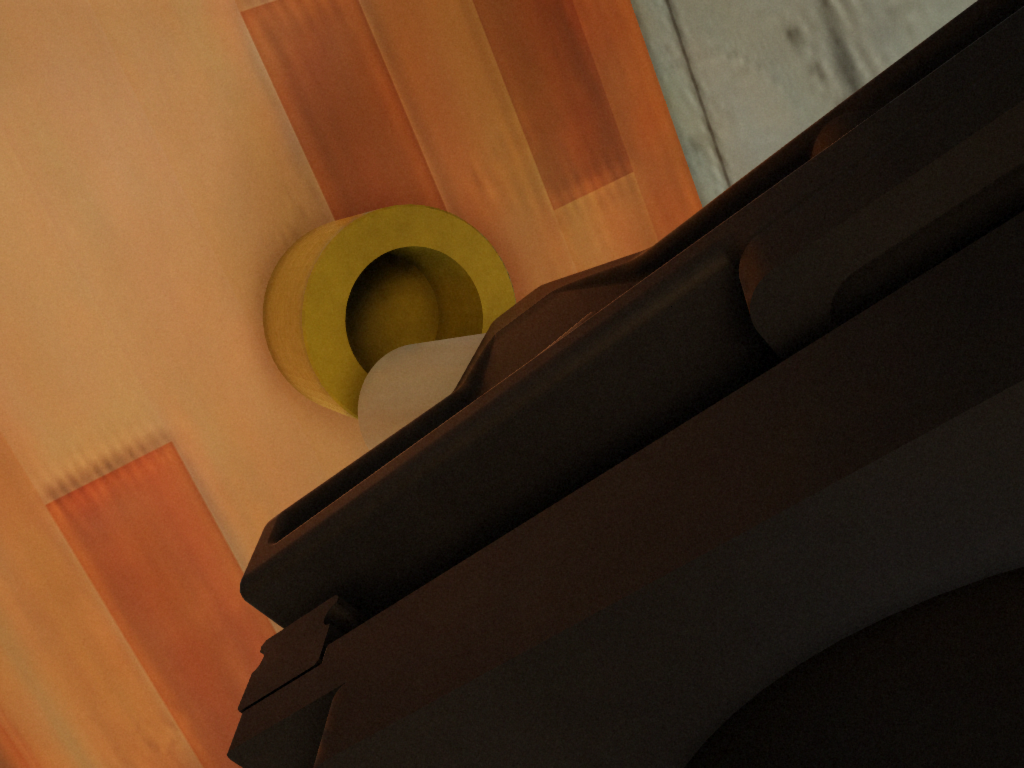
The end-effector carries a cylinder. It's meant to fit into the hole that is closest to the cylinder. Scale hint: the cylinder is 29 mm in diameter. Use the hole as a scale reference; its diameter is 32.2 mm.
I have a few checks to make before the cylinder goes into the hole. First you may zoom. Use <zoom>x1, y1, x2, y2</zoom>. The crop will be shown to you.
<zoom>160, 180, 630, 650</zoom>
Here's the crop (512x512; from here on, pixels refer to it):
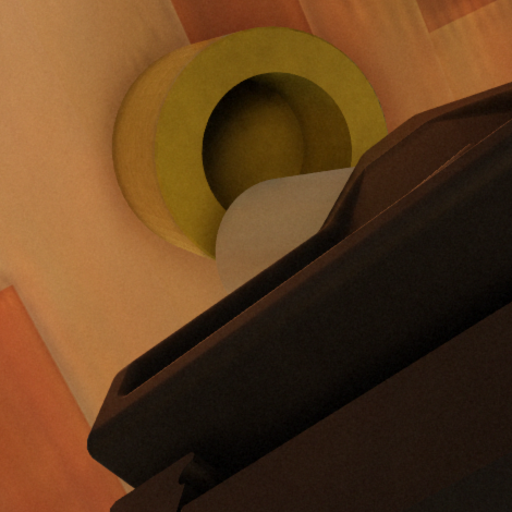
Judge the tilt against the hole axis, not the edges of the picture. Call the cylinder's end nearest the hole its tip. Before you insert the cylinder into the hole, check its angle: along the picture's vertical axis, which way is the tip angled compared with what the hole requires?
Down
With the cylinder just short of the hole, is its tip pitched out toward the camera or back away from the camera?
Out toward the camera
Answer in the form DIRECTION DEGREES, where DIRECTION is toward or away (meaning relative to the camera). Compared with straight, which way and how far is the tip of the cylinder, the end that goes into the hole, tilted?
toward 2.6
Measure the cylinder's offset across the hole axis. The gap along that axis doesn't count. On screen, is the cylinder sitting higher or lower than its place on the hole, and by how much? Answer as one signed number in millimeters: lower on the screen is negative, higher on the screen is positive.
-19 mm
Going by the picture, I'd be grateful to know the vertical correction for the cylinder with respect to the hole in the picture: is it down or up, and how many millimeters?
Up, 19 mm
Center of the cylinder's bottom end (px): (283, 251)
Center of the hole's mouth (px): (279, 152)
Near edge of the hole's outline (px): (203, 136)
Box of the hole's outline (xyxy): [202, 72, 351, 231]
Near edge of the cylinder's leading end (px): (215, 240)
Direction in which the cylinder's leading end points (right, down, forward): [-0.50, 0.02, 0.86]
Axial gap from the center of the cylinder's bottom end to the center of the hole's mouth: 4 mm
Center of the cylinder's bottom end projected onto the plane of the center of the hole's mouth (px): (276, 248)
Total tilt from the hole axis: 7.2 deg
